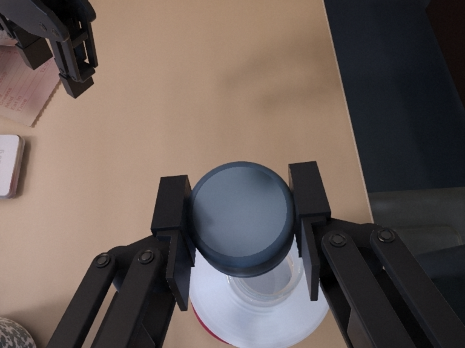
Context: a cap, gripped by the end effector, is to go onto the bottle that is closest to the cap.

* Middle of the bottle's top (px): (269, 261)
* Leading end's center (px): (244, 227)
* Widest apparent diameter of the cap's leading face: 99 px
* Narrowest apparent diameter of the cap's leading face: 95 px
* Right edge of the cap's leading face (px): (294, 225)
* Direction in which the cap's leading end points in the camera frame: [0.12, 0.41, 0.90]
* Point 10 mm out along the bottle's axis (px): (272, 258)
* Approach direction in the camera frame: [0.00, 0.32, 0.95]
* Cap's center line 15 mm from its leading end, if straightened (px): (246, 217)
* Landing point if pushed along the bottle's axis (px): (243, 236)
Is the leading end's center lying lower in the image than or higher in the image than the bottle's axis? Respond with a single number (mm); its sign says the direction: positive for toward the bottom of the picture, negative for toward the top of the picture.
-8.8
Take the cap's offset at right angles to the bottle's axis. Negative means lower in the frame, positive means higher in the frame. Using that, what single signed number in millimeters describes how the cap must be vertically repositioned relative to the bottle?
-8.8 mm
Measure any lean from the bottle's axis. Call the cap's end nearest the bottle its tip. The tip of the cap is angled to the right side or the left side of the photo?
It is angled to the right side.
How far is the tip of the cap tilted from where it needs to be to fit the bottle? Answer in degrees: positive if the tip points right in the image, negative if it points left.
+7°
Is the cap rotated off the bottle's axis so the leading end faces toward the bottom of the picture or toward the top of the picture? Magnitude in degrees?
Down, 6°
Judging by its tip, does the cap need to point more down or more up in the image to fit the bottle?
up
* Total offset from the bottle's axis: 12.7 mm
